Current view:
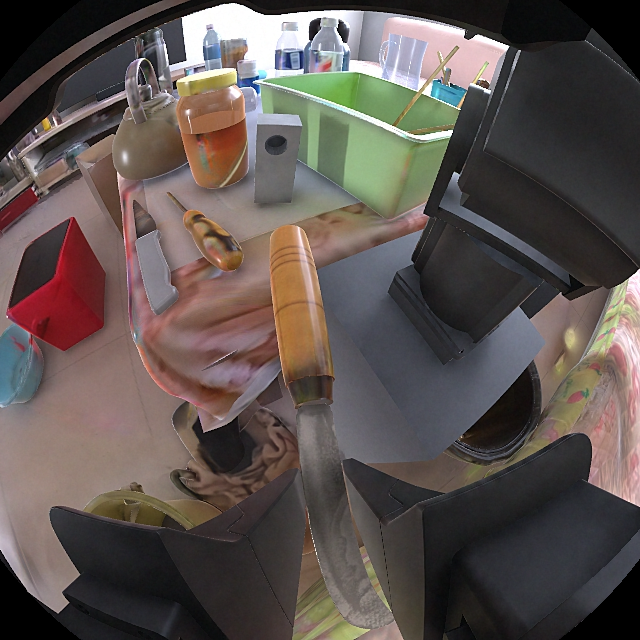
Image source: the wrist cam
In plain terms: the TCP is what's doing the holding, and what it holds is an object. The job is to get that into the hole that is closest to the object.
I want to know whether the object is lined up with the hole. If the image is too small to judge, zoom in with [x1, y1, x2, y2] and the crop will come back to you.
[120, 50, 440, 370]
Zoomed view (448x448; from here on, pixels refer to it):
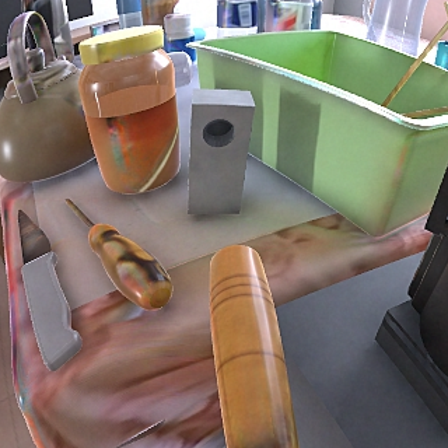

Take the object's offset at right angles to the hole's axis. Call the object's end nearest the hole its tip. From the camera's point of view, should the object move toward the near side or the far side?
Toward the far side.

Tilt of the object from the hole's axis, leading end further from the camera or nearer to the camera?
further

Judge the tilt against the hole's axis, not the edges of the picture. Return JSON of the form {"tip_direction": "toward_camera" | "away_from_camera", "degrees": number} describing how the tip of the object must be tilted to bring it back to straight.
{"tip_direction": "toward_camera", "degrees": 2}

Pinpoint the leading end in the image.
(235,264)

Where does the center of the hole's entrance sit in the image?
(218,133)

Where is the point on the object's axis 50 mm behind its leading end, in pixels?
(250,367)

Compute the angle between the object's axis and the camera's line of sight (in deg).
42 degrees

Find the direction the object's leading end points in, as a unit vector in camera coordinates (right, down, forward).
[-0.17, -0.85, 0.50]

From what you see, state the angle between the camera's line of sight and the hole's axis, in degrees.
24 degrees

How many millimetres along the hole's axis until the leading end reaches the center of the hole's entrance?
Unclear at this size: roughly 149 to 180 mm. A closer look would help.

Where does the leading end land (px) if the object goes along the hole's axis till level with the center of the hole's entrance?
(217,116)
